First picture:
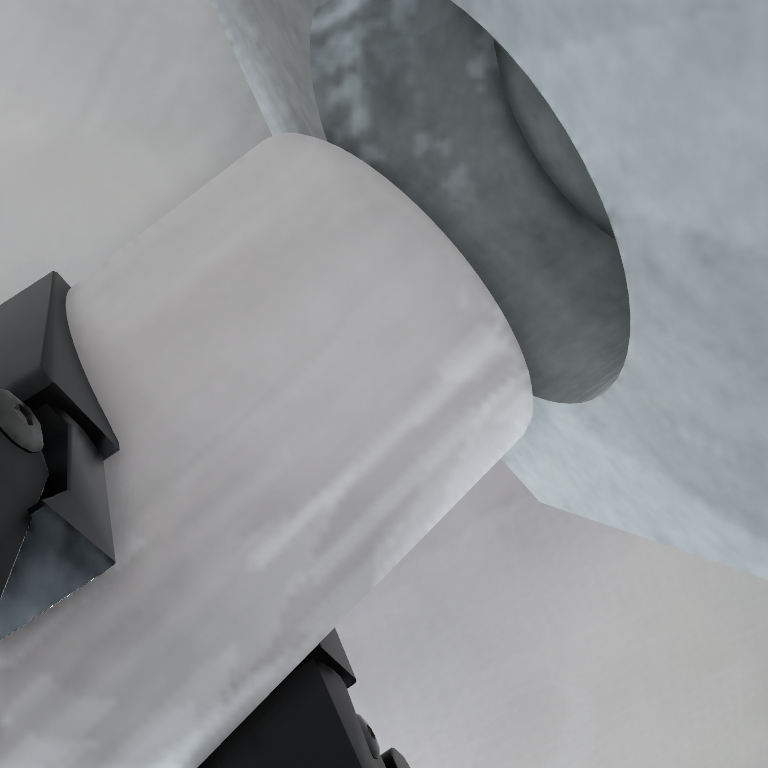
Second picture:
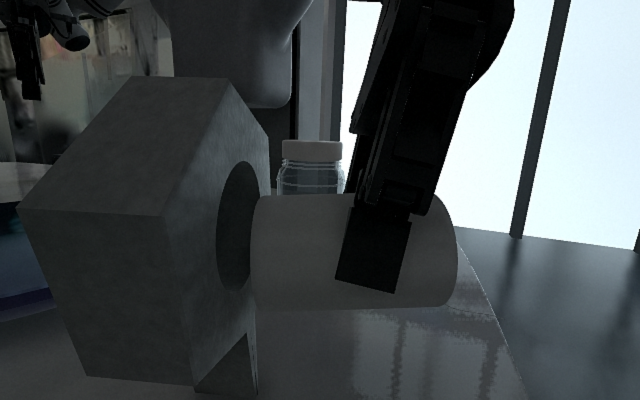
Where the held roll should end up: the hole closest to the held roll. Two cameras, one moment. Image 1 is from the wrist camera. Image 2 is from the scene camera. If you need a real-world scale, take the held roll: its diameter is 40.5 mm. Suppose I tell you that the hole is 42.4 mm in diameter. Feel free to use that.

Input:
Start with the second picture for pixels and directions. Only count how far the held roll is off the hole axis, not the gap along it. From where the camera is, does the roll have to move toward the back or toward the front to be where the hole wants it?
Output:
front
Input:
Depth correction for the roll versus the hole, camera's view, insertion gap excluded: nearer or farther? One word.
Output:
nearer
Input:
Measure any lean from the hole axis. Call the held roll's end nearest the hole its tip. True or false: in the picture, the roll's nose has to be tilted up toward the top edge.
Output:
True
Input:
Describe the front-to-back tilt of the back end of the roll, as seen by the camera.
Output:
Leaning away from the camera
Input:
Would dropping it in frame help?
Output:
No
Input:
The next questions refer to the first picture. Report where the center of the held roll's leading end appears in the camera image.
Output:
[393, 293]
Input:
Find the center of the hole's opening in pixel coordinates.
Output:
[448, 214]
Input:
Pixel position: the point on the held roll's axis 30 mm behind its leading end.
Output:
[175, 487]
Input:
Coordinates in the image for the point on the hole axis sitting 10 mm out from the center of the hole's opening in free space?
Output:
[361, 273]
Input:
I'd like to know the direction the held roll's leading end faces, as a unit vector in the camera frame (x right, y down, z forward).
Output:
[0.71, -0.66, 0.25]
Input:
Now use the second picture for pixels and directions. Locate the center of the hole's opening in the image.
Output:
[243, 225]
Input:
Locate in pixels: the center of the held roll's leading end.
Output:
[261, 252]
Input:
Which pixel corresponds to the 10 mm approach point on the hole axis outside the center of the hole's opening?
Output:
[273, 227]
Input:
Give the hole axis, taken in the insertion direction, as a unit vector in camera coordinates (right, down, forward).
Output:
[-1.00, -0.05, 0.06]
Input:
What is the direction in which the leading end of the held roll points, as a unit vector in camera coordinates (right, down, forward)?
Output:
[-1.00, 0.03, -0.02]
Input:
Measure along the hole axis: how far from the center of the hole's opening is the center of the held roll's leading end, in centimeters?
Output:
0.44 cm
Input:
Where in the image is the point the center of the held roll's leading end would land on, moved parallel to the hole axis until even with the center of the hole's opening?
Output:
[249, 251]
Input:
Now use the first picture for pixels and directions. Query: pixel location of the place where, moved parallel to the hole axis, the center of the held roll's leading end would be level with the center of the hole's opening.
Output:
[425, 271]
